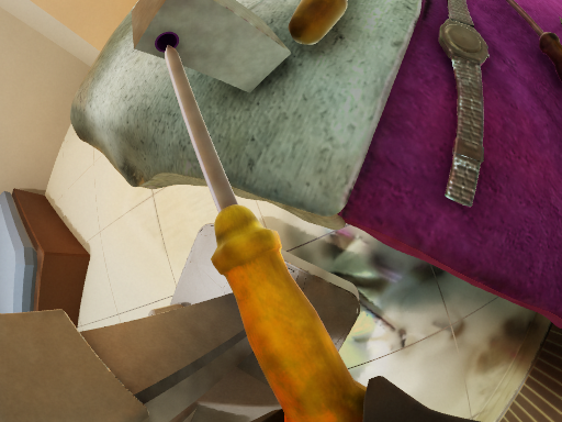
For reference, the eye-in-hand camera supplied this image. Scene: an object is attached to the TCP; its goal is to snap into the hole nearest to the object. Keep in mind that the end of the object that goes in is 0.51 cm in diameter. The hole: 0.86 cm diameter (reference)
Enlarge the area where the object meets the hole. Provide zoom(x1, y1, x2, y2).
zoom(130, 0, 250, 120)
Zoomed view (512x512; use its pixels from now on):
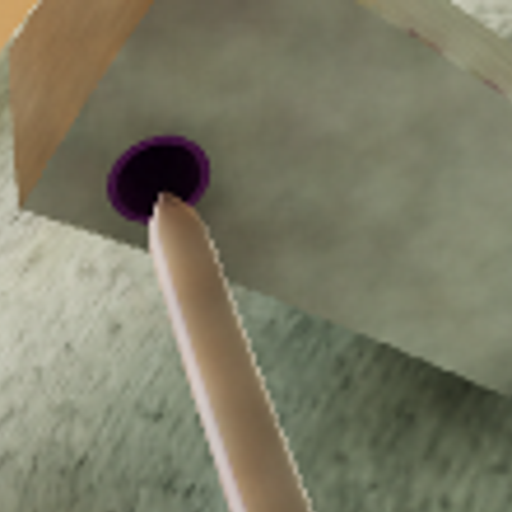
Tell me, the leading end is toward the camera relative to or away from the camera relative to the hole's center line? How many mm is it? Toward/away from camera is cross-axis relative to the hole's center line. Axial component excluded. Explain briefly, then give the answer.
Leading end at [164, 196], hole at [158, 180]
Gap along the axis ≈ 11.9 mm
Pushed straight in, it lands at [148, 140]
Its miss has a component of 41.2 px toward the camera
Scale that way ≈ 8.24 px/mm
Offset = 41.2 / 8.24 = 5.0 mm
Answer: 5.0 mm toward
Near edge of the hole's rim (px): [149, 146]
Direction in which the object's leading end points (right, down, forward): [-0.42, -0.87, 0.23]
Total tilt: 1°
